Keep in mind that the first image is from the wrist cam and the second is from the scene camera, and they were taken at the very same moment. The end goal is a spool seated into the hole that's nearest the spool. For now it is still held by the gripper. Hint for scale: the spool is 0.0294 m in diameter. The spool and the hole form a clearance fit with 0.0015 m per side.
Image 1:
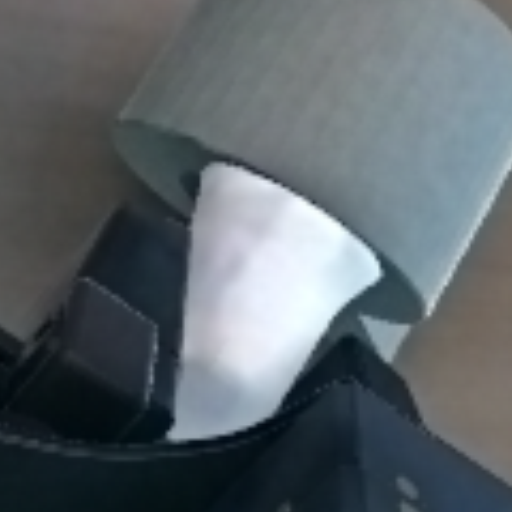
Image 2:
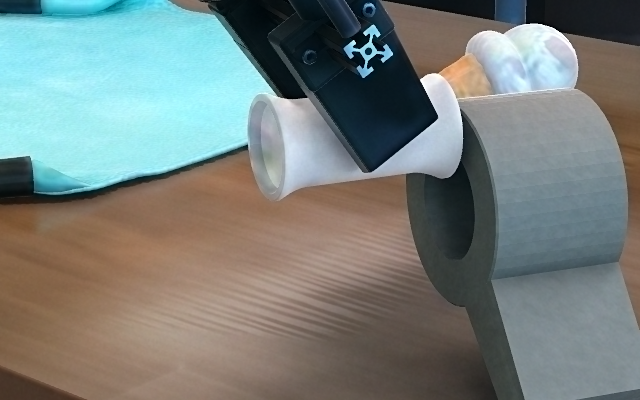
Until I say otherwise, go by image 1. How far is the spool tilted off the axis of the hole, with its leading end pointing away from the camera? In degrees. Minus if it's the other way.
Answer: -1
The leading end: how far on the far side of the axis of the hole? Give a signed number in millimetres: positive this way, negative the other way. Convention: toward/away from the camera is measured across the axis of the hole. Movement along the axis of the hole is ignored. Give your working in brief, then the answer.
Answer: Image 1: leading end at [293, 219], hole at [265, 229]
Image 2: leading end at [440, 125], hole at [448, 204]
Let g be the gap along the axis, d the offset away from image 1's camera, and s the offset to the right in image 1
s ≈ 2.9 mm
In image 1 it looks -3.3 mm out along the axis: 0.98 g + 0.21 d = -3.3
In image 2 it looks -22.0 mm across the axis (down is positive): 1.0 d + 0.06 s = -22.0
Solving: g = 1.4 mm, d = -22.2 mm
=> -22.2
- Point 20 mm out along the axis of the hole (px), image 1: [200, 335]
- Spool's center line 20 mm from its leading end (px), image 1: [220, 337]
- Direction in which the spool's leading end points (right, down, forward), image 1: [0.53, -0.82, 0.24]
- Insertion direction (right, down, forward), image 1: [0.52, -0.82, 0.25]
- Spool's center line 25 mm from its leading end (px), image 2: [358, 136]
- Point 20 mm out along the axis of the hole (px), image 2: [383, 212]
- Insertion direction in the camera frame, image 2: [0.93, -0.11, 0.36]
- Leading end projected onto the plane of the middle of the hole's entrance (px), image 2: [445, 125]
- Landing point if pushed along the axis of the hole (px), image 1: [298, 211]
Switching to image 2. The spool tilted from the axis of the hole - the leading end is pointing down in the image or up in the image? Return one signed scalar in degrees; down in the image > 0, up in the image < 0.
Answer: -1
